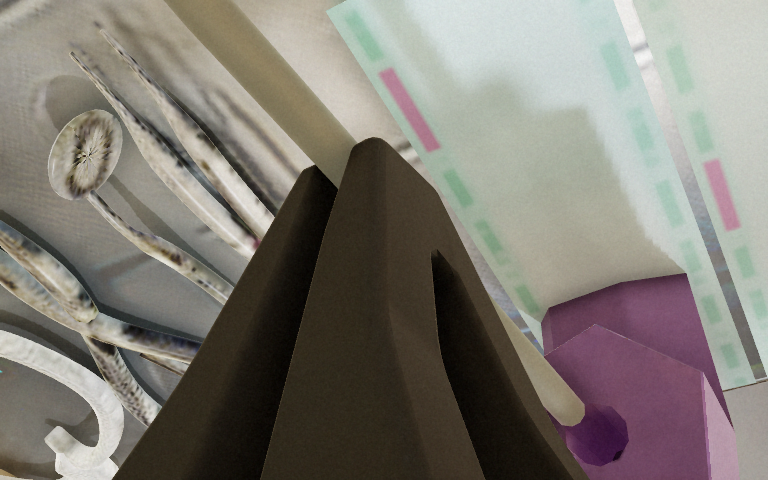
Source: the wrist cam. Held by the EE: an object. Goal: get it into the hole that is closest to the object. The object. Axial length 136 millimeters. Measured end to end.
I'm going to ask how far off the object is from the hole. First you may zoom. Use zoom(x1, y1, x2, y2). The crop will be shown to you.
zoom(510, 300, 690, 480)
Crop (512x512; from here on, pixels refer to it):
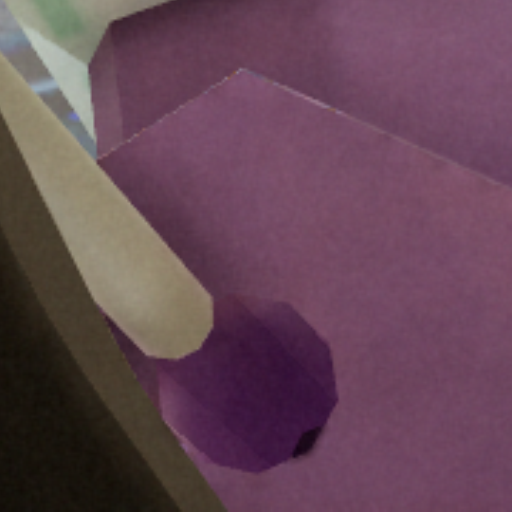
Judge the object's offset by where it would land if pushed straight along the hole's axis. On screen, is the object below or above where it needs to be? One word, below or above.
above
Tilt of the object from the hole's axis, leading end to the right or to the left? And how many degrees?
Right, 5°
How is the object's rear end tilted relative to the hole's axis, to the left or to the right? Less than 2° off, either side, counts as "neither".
Left
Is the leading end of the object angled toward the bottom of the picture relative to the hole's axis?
Yes
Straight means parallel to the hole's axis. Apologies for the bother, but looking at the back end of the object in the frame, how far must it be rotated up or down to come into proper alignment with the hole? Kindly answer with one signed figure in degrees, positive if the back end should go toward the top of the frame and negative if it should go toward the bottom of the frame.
-11°
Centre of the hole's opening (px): (245,381)
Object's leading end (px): (176,323)
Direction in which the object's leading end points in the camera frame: [0.55, 0.58, 0.60]
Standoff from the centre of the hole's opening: 7.2 mm
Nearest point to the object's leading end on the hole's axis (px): (210,348)
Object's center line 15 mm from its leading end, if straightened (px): (93,243)
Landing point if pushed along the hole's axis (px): (211,357)
